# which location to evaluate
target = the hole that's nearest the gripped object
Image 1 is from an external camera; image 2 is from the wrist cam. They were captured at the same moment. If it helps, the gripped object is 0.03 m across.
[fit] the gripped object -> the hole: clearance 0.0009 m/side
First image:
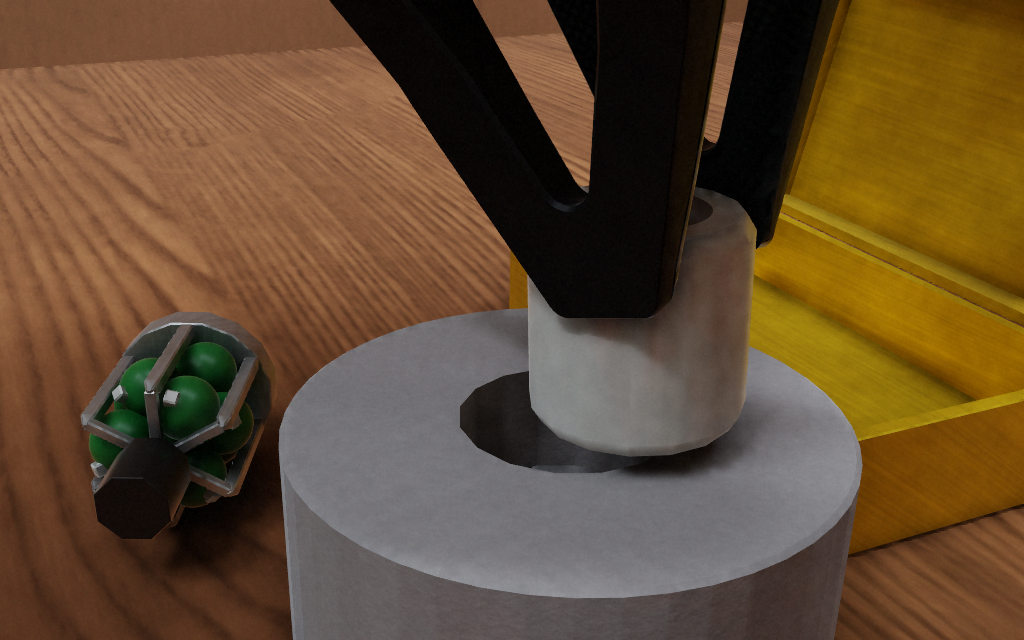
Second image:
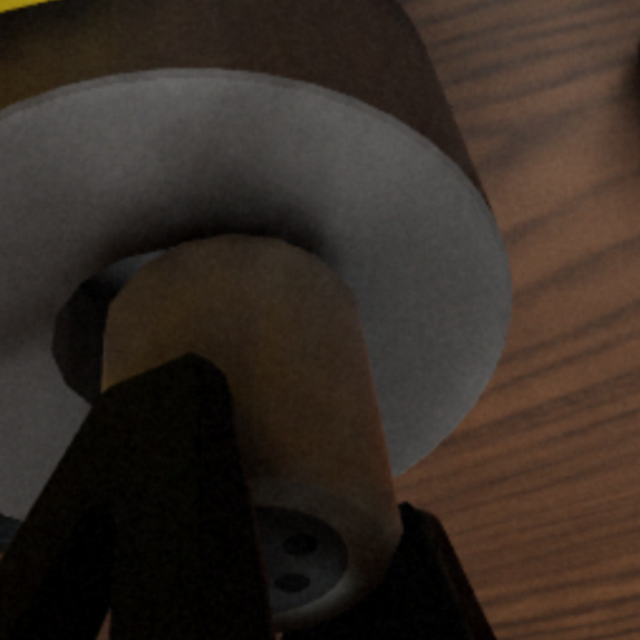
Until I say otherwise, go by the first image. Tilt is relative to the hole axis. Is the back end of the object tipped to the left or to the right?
left
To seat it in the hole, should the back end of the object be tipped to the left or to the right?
right
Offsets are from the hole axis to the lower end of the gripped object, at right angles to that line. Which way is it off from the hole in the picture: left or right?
Right
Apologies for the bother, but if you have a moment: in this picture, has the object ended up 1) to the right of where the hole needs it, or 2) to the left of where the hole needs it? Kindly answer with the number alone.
1
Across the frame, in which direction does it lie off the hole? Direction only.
right
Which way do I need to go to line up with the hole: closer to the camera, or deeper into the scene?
Deeper into the scene.
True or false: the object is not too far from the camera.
True
